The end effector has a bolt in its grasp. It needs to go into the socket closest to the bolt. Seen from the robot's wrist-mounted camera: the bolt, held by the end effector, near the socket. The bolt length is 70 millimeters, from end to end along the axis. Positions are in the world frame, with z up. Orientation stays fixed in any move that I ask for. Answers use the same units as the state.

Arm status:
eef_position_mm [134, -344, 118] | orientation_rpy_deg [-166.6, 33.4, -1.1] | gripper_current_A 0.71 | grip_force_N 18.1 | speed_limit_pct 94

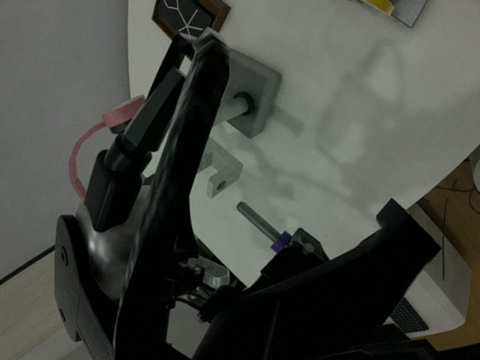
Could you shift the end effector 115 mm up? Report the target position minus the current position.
[0, 0, 115]
